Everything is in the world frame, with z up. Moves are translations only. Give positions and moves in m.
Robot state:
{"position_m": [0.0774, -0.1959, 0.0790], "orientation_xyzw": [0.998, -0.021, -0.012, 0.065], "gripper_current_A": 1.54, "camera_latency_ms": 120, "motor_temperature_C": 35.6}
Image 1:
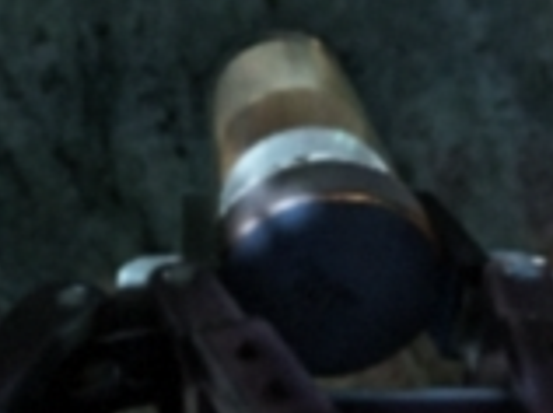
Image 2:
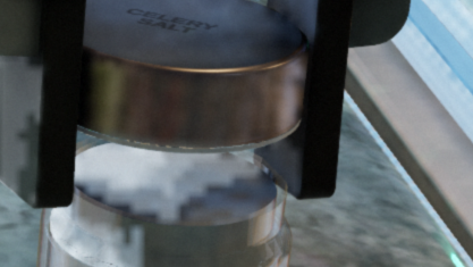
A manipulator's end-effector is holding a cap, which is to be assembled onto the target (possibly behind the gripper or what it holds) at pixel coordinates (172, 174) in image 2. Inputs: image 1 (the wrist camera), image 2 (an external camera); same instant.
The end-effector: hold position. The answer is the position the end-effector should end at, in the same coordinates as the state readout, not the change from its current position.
[0.0774, -0.1959, 0.0790]
